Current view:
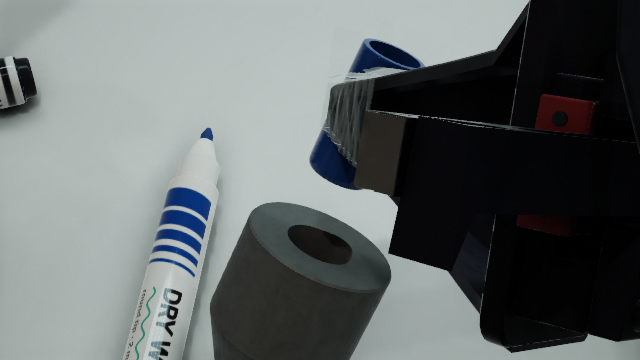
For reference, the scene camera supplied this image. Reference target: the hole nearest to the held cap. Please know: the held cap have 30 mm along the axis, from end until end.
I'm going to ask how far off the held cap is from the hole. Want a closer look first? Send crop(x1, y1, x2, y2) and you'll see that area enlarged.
crop(220, 0, 560, 340)
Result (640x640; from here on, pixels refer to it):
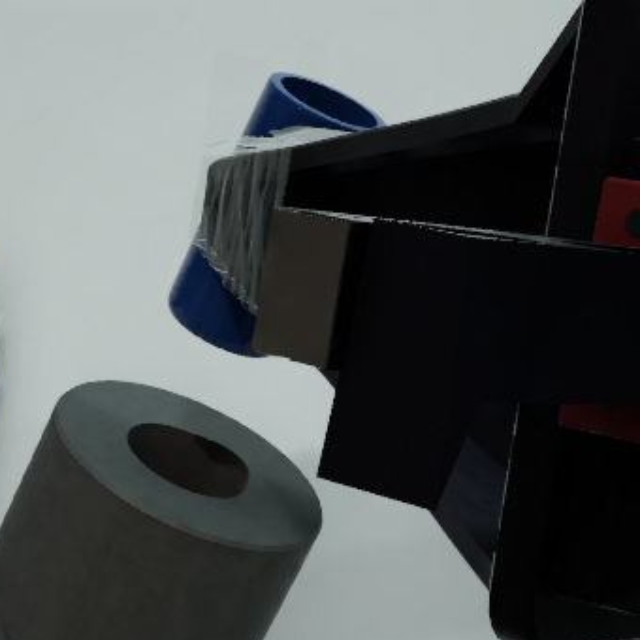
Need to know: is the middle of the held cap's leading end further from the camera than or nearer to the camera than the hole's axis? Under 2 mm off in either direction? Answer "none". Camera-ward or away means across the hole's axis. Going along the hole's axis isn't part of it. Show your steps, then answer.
Leading end at (226, 327), hole at (191, 459)
Gap along the axis ≈ 19.7 mm
Pushed straight in, it lands at (161, 462)
Its miss has a component of 15.5 px nearer to the camera
Scale that way ≈ 3.33 px/mm
Offset = 15.5 / 3.33 = 4.7 mm
Final answer: nearer
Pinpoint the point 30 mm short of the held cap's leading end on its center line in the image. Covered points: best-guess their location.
(331, 106)
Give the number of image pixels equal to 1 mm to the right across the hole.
8.0
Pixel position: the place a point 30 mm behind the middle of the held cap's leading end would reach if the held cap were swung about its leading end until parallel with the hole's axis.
(332, 106)
